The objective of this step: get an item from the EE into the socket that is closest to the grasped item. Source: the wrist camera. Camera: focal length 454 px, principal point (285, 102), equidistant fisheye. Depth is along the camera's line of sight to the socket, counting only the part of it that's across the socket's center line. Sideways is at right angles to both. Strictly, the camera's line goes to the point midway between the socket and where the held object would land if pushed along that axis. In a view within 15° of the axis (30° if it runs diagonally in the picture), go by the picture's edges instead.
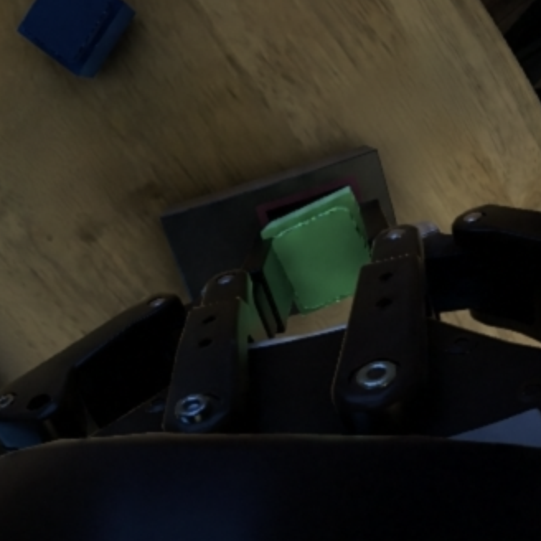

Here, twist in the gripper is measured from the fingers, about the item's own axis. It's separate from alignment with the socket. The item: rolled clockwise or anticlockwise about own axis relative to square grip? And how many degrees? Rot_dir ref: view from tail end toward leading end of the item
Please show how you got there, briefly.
Across its leading end, its midline runs from (288, 260) to (368, 224)
Square in the fingers, that would run from (286, 254) to (370, 230)
So it's rolled about 9° anticlockwise
Final answer: 9° anticlockwise
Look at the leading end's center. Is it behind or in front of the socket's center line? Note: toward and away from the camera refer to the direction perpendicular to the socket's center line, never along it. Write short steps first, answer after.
Leading end at (328, 243), socket at (319, 237)
Gap along the axis ≈ 5.8 mm
Pushed straight in, it lands at (324, 238)
Its miss has a component of 3.3 px away from the viewer
Scale that way ≈ 2.51 px/mm
Offset = 3.3 / 2.51 = 1.3 mm
Final answer: Behind
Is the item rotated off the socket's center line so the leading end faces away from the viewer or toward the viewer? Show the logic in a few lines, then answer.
Leading end at (328, 243)
20 mm back along its center line: (325, 256)
If it were straight, that would be at (340, 261)
The difference has a component of 11.4 px toward the viewer
At about 2.86 px/mm, that's 11.4 / 2.86 = 4.0 mm
Its tail end leans asin(4.0 / 20) = 12° that way, so its leading end points away from the viewer
Final answer: Away
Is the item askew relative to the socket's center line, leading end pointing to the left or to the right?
Right
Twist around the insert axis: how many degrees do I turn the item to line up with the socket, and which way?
9°, clockwise
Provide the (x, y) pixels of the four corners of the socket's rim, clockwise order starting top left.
(265, 211), (349, 183), (371, 261), (290, 288)
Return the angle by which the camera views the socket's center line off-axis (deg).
20
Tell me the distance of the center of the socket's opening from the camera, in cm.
17.0 cm
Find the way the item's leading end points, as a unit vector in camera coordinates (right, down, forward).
[0.14, 0.09, 0.99]
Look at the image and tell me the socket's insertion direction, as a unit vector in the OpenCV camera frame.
[-0.10, 0.00, 0.99]
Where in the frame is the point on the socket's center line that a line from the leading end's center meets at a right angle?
(322, 242)
